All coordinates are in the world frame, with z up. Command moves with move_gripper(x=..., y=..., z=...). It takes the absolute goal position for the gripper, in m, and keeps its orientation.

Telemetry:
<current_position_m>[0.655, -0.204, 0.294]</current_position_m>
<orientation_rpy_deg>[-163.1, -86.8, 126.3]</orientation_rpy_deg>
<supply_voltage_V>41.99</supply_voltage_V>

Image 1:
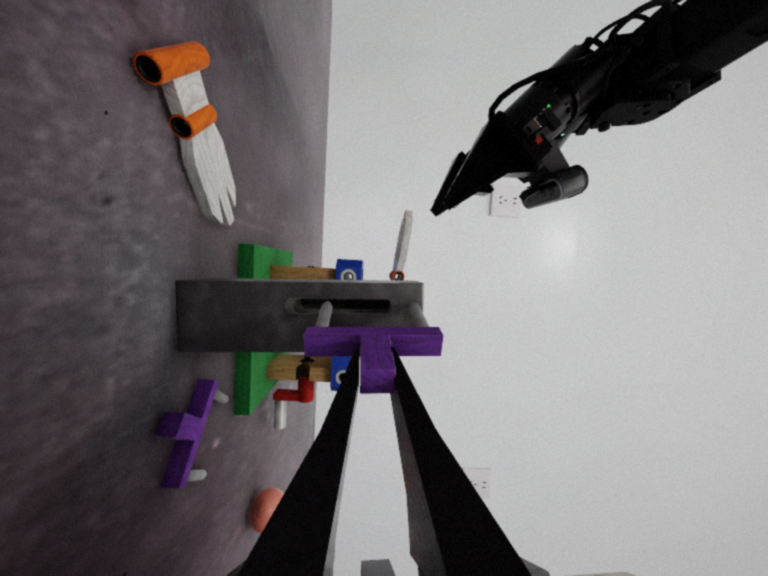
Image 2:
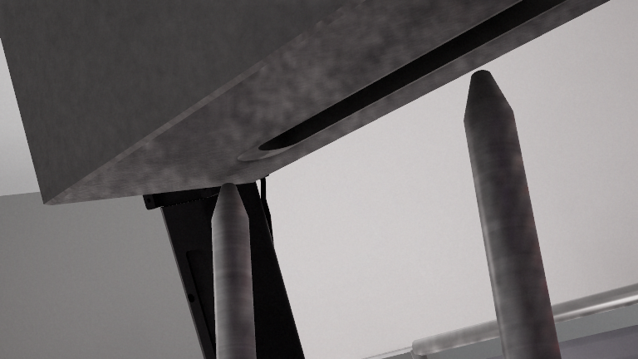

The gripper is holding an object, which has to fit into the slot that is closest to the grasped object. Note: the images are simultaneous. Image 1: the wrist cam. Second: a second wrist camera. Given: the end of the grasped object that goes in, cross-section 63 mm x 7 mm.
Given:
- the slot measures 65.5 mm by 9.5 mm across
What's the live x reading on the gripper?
0.655 m

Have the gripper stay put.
move_gripper(x=0.655, y=-0.204, z=0.294)
